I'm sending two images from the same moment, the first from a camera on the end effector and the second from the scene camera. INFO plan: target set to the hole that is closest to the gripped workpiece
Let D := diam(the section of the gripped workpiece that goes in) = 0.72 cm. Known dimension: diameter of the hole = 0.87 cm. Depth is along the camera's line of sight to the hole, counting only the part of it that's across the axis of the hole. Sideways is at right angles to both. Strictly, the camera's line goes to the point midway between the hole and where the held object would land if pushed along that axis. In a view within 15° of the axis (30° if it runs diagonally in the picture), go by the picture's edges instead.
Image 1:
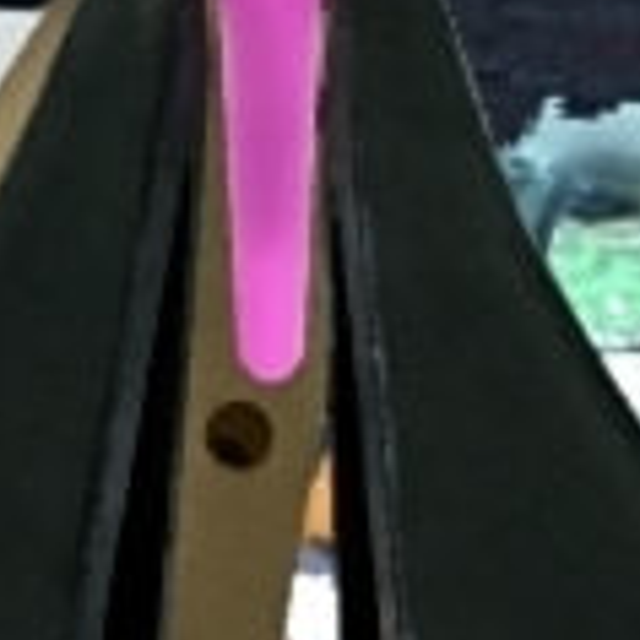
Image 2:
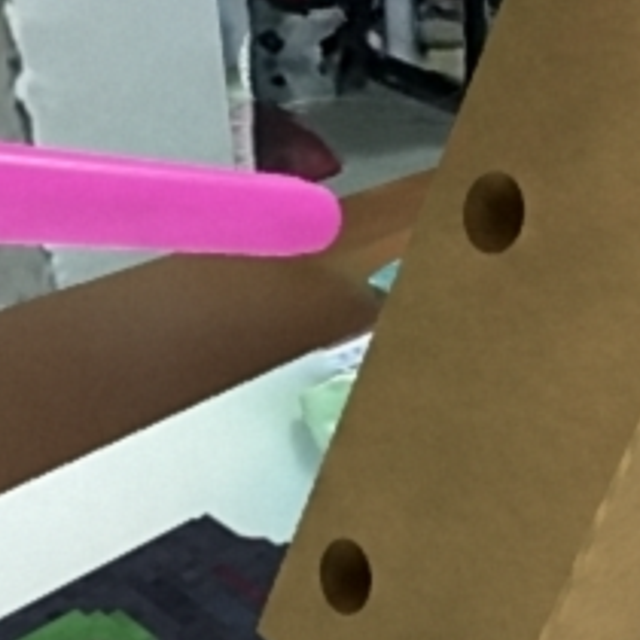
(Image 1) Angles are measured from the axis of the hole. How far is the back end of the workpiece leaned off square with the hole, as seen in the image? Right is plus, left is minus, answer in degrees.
-8°
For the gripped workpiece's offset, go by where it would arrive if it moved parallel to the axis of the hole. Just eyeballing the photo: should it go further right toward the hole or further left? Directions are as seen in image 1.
It should go further right.
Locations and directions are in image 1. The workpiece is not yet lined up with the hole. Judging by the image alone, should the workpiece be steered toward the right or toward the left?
Toward the right
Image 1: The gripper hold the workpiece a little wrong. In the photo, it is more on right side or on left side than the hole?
Left side
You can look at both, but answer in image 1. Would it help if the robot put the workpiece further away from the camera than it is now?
No
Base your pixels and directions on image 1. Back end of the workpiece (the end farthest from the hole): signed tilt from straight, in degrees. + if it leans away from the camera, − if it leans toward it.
-6°
